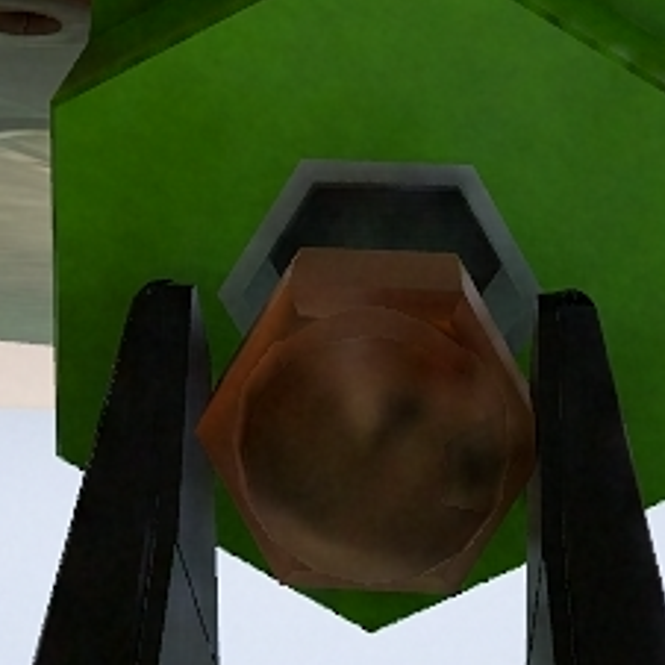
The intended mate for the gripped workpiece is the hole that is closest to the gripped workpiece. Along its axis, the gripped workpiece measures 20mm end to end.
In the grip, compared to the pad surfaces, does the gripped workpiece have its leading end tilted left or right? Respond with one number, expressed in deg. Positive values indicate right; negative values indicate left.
-1
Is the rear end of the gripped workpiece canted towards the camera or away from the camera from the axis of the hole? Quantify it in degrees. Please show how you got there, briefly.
Leading end at (375, 379)
20 mm back along its center line: (369, 471)
If it were straight, that would be at (370, 554)
The difference has a component of 77.1 px towards the camera
At about 17.39 px/mm, that's 77.1 / 17.39 = 4.4 mm
Its rear end leans asin(4.4 / 20) = 13° that way, so its leading end points away from the camera
Answer: 13° towards
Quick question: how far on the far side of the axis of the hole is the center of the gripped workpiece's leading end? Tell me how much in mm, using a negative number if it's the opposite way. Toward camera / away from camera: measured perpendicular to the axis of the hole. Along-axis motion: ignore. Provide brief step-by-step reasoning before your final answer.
Leading end at (375, 379), hole at (383, 300)
Gap along the axis ≈ 22.5 mm
Pushed straight in, it lands at (379, 244)
Its miss has a component of 55.6 px towards the camera
Scale that way ≈ 12.36 px/mm
Offset = 55.6 / 12.36 = 4.5 mm
Answer: -4.5
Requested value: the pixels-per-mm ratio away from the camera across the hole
12.3
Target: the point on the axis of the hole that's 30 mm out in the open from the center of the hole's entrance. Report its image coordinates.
(379, 506)
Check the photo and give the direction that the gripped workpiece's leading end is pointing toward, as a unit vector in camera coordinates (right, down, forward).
[0.04, -0.04, 1.00]
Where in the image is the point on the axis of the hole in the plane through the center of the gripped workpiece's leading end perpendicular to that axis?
(380, 445)
